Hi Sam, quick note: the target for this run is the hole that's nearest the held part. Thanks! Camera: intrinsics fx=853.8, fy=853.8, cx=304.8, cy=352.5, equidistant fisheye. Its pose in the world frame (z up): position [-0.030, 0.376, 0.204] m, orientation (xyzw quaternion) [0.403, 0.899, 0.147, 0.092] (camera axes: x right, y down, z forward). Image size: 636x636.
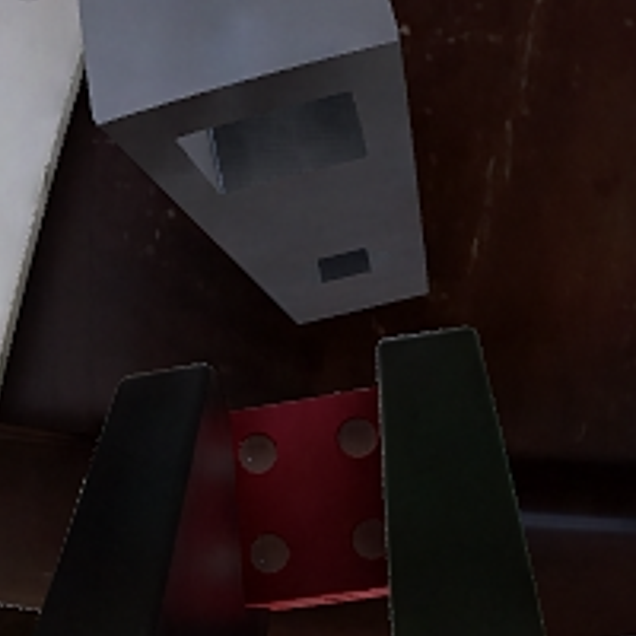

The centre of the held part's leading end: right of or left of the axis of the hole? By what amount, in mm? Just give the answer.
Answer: 1.9 mm left

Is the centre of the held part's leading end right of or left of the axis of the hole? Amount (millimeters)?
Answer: 1.9 mm left

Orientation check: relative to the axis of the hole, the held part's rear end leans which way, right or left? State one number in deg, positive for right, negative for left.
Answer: -4

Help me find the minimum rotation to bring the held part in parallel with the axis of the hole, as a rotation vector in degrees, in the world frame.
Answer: [-9, 4, 3]

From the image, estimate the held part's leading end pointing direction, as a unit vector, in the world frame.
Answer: [-0.48, -0.62, -0.62]

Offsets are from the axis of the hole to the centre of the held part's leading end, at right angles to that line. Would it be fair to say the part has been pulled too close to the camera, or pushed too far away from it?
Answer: pulled

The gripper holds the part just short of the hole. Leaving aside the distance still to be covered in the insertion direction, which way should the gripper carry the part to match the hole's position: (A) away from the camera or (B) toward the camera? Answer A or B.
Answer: A

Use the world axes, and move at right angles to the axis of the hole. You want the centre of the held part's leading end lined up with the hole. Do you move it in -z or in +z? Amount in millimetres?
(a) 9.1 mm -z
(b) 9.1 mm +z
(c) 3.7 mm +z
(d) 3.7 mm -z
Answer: d

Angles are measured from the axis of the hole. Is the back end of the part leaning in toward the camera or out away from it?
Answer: toward

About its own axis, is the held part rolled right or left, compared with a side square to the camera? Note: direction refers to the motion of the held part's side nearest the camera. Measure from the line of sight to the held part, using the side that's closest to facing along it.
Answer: left

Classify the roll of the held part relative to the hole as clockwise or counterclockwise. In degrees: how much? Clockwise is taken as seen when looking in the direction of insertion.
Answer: 1° clockwise

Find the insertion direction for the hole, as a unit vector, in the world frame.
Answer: [-0.49, -0.73, -0.47]

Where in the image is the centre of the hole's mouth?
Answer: (279, 147)

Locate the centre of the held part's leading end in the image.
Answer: (316, 420)

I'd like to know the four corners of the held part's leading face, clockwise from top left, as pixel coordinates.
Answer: (205, 413), (398, 381), (410, 425), (251, 451)

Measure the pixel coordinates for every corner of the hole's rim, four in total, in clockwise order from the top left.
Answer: (174, 138), (352, 90), (369, 156), (220, 194)

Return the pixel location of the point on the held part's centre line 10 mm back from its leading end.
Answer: (332, 540)

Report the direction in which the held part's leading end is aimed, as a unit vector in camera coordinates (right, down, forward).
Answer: [-0.12, -0.94, 0.33]

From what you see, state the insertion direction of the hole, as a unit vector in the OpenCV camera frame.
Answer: [-0.21, -0.96, 0.17]

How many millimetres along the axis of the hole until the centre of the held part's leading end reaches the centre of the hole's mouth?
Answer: 26.1 mm

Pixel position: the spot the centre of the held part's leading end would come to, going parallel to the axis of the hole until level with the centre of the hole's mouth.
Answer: (255, 134)
